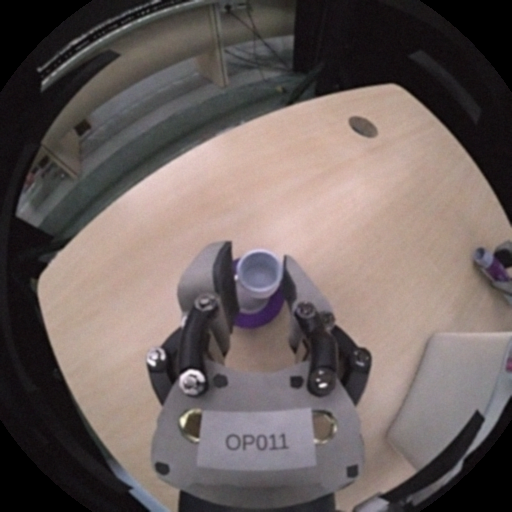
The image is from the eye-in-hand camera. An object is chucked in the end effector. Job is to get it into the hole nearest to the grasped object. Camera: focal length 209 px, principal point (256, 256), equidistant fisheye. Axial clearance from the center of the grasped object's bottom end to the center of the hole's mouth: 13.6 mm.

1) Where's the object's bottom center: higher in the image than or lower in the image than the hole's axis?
higher
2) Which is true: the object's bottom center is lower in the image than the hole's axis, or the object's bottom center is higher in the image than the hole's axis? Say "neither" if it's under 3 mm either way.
higher
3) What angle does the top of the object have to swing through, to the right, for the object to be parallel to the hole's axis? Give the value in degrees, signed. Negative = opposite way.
0
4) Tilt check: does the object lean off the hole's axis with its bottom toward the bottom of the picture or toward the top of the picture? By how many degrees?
down, 15 degrees
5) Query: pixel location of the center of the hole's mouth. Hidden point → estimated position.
(248, 292)
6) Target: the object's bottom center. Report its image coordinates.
(260, 282)
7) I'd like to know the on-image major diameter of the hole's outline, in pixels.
36 px
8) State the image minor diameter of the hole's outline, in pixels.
36 px
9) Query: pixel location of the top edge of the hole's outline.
(248, 274)
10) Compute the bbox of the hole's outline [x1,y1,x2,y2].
[230, 274, 266, 310]
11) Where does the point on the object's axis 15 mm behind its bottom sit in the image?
(260, 274)
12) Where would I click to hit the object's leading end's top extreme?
(260, 266)
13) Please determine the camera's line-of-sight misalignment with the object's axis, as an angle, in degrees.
21 degrees
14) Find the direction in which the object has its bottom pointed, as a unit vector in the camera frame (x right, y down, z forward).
[0.03, 0.47, 0.88]
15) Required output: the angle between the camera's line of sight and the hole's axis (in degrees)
5 degrees
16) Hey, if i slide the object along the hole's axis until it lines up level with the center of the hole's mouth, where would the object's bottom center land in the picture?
(260, 284)
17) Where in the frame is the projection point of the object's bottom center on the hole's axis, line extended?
(247, 291)
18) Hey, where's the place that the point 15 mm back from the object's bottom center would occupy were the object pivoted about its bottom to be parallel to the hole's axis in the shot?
(260, 279)
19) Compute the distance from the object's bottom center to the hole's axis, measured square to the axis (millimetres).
11.1 mm
